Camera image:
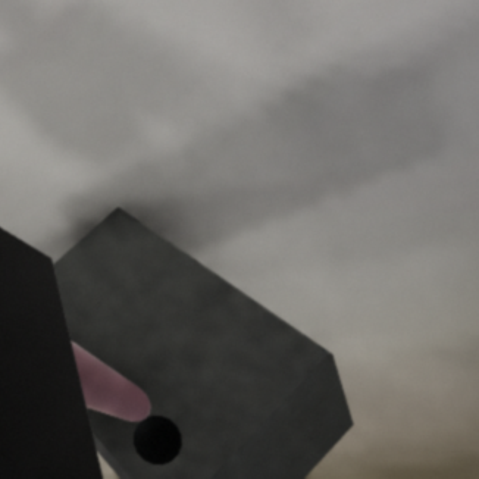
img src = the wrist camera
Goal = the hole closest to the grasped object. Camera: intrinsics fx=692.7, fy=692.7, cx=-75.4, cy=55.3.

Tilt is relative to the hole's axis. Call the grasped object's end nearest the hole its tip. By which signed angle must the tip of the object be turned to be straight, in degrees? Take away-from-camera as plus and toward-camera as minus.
-5°

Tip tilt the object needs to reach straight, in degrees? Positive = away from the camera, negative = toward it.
-5°

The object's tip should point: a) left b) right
a

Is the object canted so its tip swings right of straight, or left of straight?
Right

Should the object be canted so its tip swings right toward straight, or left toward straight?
Left
